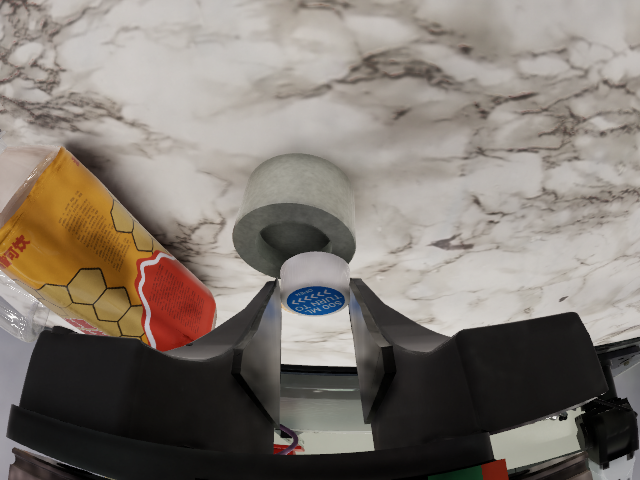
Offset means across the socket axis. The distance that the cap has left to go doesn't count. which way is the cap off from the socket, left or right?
right
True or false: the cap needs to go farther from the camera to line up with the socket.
False
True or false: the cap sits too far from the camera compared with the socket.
True
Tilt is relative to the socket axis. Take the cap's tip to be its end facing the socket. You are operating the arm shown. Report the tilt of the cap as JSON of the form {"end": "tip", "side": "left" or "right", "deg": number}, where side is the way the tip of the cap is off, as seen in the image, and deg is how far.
{"end": "tip", "side": "left", "deg": 4}
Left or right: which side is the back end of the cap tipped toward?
Right
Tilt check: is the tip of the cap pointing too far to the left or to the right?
left
